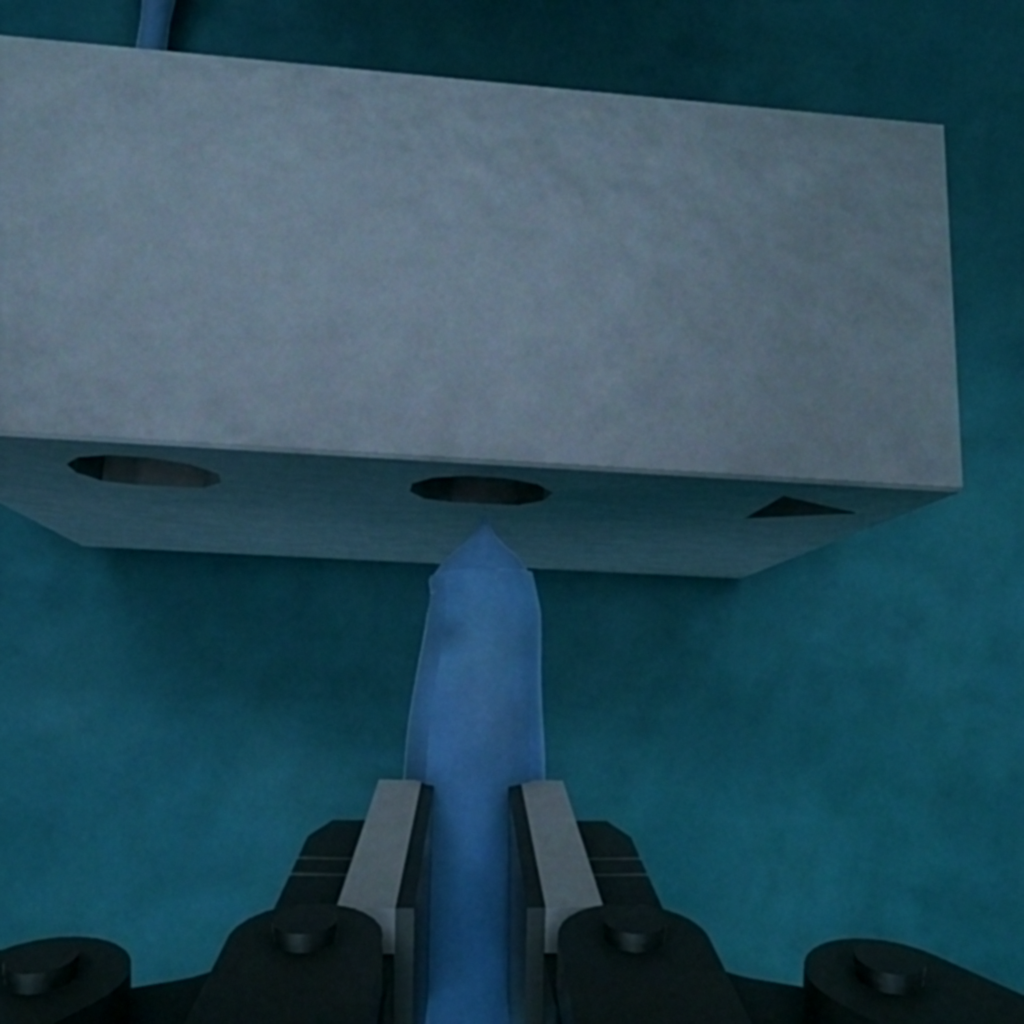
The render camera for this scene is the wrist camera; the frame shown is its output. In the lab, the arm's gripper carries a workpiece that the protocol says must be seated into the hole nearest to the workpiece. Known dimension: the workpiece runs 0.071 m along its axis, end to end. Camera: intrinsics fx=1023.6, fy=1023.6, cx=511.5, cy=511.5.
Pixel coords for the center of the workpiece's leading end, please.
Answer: (484, 513)
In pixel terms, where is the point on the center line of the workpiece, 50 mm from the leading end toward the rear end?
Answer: (467, 921)
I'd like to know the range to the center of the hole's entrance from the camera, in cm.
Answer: 13.7 cm
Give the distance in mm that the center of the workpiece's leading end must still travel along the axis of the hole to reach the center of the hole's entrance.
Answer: 3.5 mm
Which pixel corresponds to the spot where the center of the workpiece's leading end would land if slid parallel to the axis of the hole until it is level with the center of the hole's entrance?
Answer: (486, 487)
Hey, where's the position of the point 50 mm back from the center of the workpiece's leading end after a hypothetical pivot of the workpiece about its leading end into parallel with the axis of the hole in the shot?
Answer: (468, 917)
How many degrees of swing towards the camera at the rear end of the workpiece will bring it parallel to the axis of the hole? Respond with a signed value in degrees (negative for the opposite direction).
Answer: -3
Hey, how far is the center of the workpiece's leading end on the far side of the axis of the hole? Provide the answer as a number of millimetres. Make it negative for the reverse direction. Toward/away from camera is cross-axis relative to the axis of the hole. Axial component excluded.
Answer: -2.8
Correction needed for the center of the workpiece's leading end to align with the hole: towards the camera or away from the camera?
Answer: away
